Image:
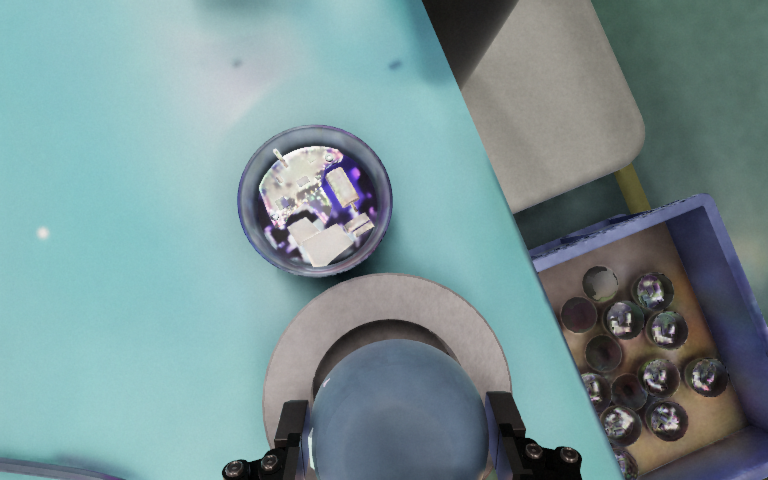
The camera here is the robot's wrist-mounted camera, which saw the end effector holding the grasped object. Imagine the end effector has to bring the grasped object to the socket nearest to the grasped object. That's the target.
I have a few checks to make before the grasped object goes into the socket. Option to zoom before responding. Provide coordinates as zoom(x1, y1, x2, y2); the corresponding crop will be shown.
zoom(240, 190, 530, 480)
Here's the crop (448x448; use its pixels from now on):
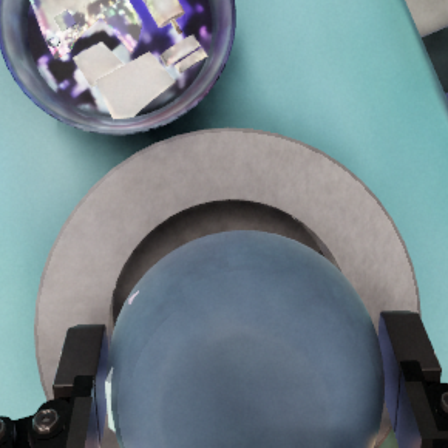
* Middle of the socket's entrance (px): (231, 323)
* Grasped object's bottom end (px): (244, 367)
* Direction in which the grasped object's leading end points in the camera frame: [-0.01, 0.07, 1.00]
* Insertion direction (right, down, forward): [-0.08, 0.08, 0.99]
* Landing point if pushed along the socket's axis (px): (233, 338)
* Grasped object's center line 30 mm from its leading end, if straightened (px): (261, 412)

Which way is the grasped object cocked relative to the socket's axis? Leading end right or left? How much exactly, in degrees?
Right, 4 degrees

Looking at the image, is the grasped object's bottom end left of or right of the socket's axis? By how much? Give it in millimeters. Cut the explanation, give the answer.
0 mm

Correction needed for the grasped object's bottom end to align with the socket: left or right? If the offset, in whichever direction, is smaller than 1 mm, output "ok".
ok

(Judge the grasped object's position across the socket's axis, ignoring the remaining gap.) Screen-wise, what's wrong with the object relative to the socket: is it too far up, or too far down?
It's too far down on the screen.

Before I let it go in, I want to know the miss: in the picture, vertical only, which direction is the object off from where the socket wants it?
Down
